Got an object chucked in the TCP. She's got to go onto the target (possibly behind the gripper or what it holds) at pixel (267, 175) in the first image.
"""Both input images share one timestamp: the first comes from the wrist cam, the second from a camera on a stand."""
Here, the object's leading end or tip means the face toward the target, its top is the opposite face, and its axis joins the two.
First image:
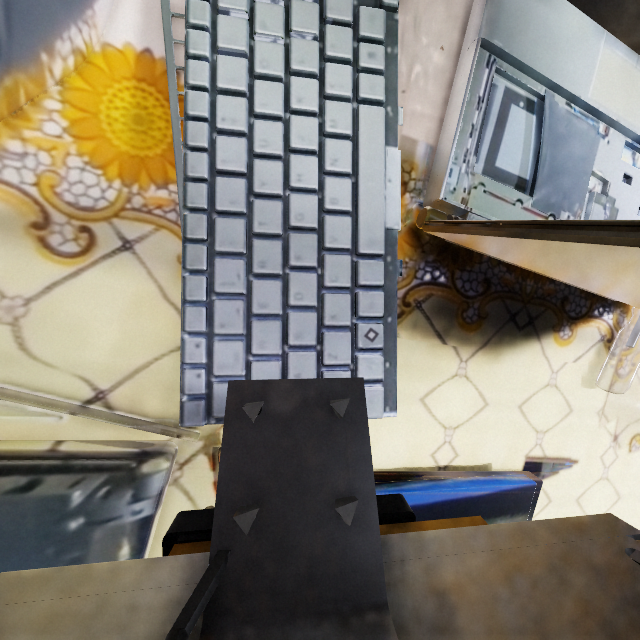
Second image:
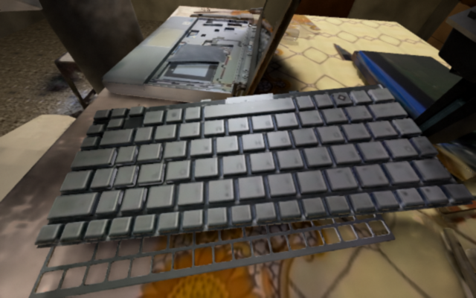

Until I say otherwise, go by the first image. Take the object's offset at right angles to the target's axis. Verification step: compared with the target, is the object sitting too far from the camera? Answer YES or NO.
NO

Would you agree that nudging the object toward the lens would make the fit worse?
Yes

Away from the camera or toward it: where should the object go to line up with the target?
Away from it

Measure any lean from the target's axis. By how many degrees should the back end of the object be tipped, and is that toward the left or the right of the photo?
6.7°, toward the right.

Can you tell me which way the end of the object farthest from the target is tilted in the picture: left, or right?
Left

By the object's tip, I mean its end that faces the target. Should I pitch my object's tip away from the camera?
Yes.

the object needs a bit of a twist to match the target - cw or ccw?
ccw

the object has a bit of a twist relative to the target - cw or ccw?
cw

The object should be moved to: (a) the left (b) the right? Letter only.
a
